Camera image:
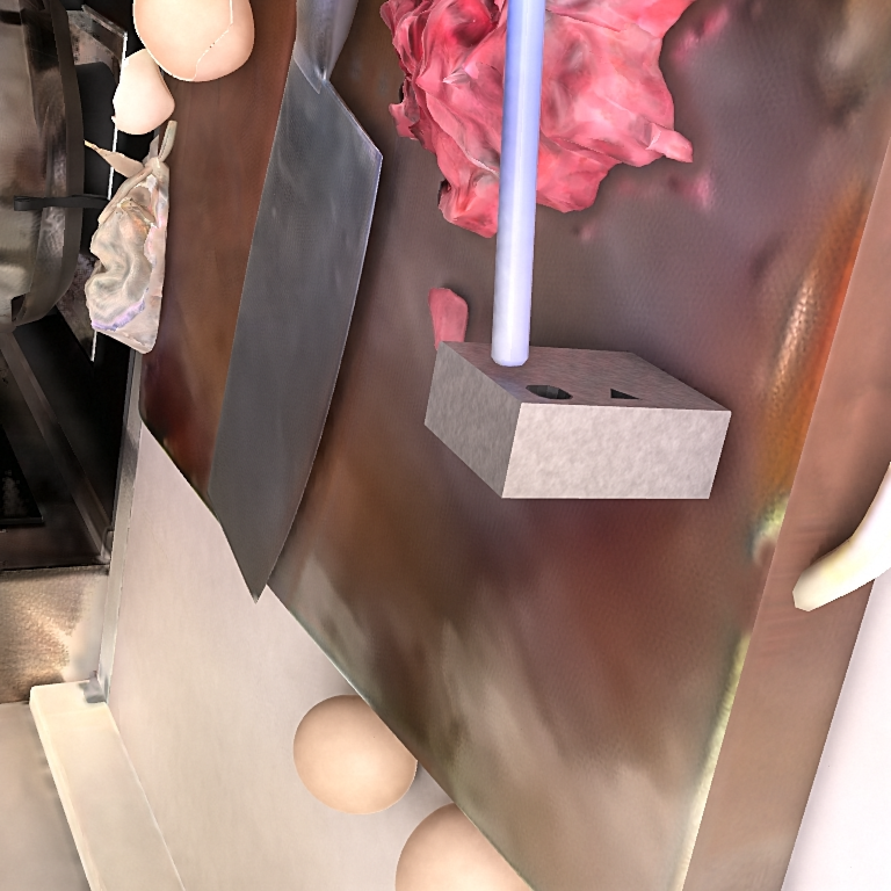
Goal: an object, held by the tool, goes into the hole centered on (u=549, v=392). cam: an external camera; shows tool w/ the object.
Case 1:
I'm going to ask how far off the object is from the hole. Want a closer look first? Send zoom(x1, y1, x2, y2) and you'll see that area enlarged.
zoom(400, 230, 600, 430)
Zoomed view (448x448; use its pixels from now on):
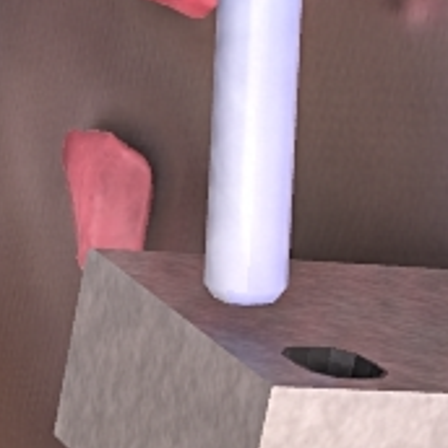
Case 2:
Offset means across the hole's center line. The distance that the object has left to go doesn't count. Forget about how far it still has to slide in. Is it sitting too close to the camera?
No
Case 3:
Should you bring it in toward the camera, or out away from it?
In toward the camera
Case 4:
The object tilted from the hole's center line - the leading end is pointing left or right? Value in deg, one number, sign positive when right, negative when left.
9
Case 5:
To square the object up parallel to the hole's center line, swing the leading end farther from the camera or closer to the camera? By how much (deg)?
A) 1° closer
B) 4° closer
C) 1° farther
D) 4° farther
D
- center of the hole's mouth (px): (334, 362)
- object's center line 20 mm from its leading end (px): (255, 80)
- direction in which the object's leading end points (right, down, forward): [-0.03, 0.97, 0.26]
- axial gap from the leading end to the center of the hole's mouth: 3.0 mm
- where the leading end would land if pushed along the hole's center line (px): (238, 329)
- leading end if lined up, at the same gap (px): (341, 331)
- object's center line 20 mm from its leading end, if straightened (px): (287, 86)
